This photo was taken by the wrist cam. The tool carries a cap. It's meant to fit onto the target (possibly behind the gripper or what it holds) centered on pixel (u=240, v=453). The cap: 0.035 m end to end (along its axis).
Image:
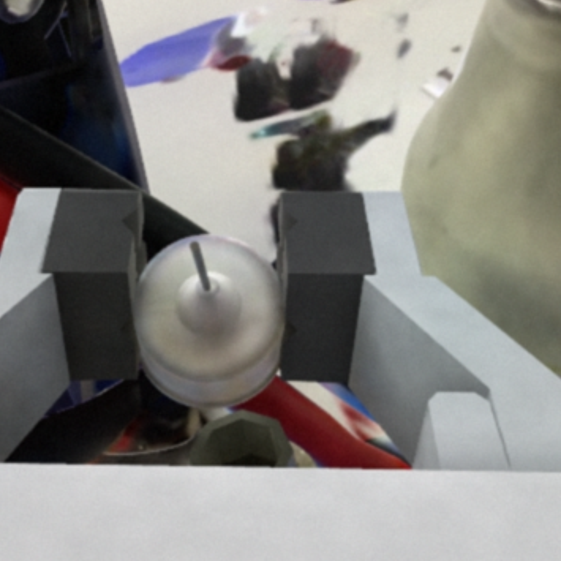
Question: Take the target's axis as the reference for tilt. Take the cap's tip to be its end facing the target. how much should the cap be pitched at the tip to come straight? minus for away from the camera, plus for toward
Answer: +29°

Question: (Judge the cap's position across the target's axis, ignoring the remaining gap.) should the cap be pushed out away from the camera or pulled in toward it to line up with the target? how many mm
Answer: pulled in toward the camera, 9.0 mm

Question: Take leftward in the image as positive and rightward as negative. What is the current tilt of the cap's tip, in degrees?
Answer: 2°
